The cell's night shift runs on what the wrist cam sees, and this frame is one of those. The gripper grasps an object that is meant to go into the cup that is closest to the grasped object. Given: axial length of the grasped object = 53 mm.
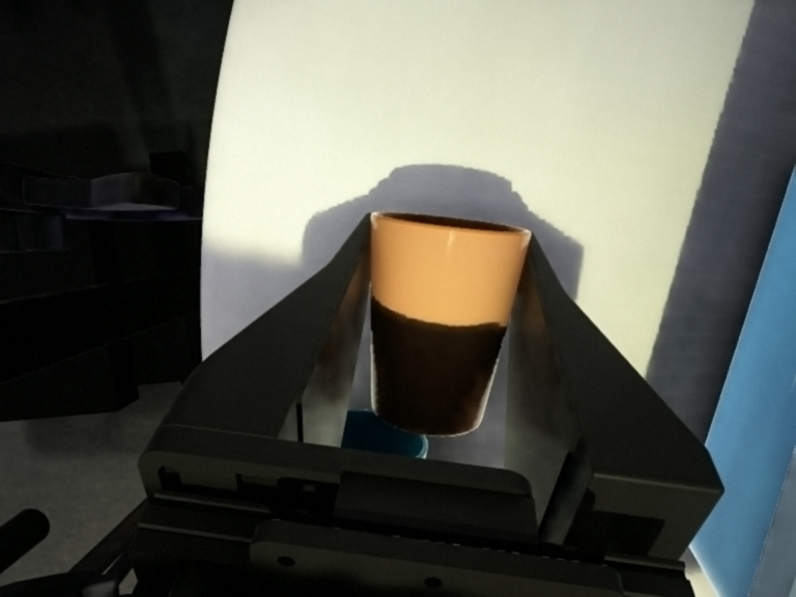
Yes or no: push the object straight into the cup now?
No. Move the object 17 mm to the left and 24 mm further from the camera. Then push it straight in.
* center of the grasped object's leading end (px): (426, 413)
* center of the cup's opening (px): (365, 435)
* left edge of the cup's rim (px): (307, 427)
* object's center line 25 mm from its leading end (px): (437, 325)
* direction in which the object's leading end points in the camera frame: [-0.11, 0.97, 0.20]
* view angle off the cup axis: 63.7 degrees
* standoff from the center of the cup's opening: 21 mm
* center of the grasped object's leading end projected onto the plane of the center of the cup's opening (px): (416, 481)
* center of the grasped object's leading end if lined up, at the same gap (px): (372, 375)
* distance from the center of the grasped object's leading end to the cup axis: 30 mm
